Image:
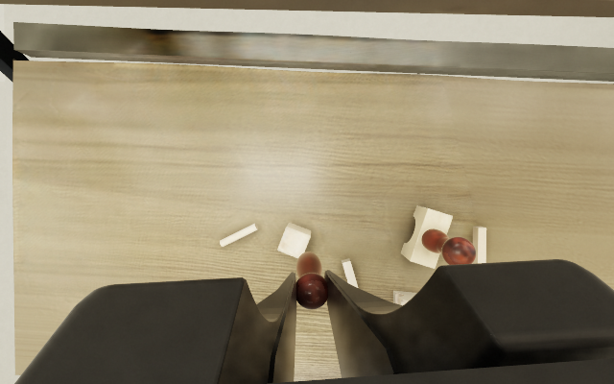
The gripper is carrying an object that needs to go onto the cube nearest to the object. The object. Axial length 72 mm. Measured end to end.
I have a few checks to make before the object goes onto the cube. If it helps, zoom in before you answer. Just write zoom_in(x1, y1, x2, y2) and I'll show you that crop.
zoom_in(240, 200, 380, 340)
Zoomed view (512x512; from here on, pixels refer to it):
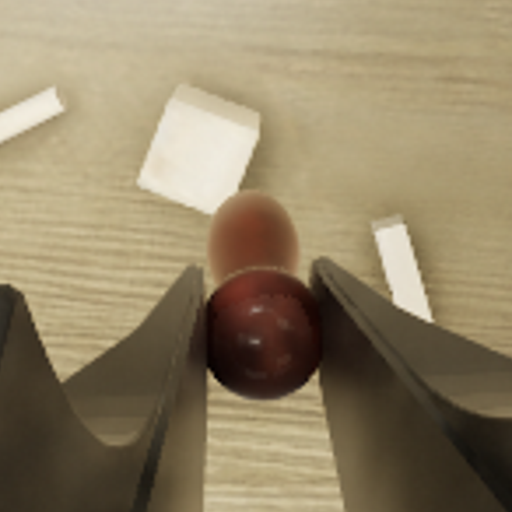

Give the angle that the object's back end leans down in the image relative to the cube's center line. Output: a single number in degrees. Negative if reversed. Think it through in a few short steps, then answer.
Leading end at x=250, y=230
50 mm back along its center line: x=261, y=305
If it were straight, that would be at x=244, y=335
The difference has a component of 29.4 px up in the image
At about 6.04 px/mm, that's 29.4 / 6.04 = 4.9 mm
Its back end leans asin(4.9 / 50) = 6° that way, so its leading end points down in the image
Answer: -6

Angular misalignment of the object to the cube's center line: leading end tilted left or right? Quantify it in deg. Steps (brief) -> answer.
Leading end at x=250, y=230
50 mm back along its center line: x=261, y=305
If it were straight, that would be at x=244, y=335
The difference has a component of 16.9 px right
At about 6.16 px/mm, that's 16.9 / 6.16 = 2.7 mm
Its back end leans asin(2.7 / 50) = 3° that way, so its leading end points left
Answer: left, 3°

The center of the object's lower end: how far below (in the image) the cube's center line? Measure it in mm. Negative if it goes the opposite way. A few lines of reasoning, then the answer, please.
Leading end at x=250, y=230, cube at x=197, y=160
Gap along the axis ≈ 73.0 mm
Pushed straight on, it lands at x=255, y=147
Its miss has a component of 13.6 px up in the image
Scale that way ≈ 3.27 px/mm
Offset = 13.6 / 3.27 = 4.2 mm
Answer: -4.2
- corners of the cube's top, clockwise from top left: x=169, y=98, x=260, y=133, x=225, y=221, x=135, y=186
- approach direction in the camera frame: [0.03, -0.05, 1.00]
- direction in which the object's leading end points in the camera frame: [-0.03, 0.05, 1.00]
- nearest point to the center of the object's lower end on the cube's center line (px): x=170, y=247
